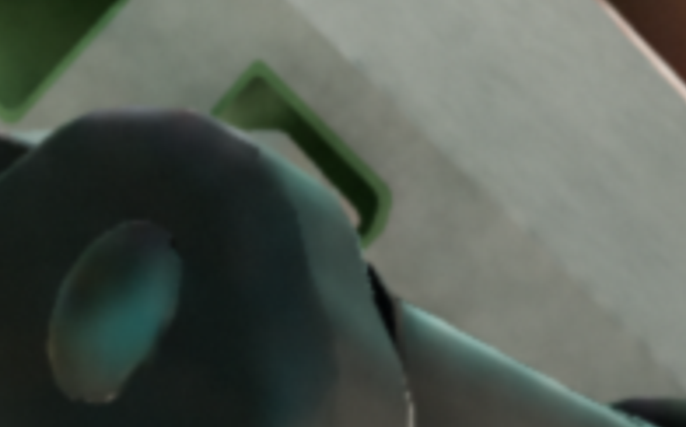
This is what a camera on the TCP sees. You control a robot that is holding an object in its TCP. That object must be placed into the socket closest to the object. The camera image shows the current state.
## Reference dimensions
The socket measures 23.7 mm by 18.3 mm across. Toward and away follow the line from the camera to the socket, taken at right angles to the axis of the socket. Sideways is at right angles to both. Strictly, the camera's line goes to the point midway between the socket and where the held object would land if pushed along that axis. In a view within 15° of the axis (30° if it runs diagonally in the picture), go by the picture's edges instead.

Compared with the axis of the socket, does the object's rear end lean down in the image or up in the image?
up

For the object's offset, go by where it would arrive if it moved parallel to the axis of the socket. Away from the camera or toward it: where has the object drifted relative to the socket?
Toward it

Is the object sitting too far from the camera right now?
No

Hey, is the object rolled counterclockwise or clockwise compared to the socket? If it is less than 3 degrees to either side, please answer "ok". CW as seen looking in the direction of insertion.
ok

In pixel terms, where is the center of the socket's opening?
(250, 219)

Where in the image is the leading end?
(264, 237)

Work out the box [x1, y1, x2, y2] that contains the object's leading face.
[165, 125, 369, 350]

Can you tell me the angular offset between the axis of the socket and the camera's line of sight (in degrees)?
28

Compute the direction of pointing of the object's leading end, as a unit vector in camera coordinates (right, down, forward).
[0.56, 0.06, 0.83]

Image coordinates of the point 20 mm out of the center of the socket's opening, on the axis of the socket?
(160, 271)

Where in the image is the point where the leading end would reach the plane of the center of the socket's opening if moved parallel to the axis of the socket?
(300, 216)
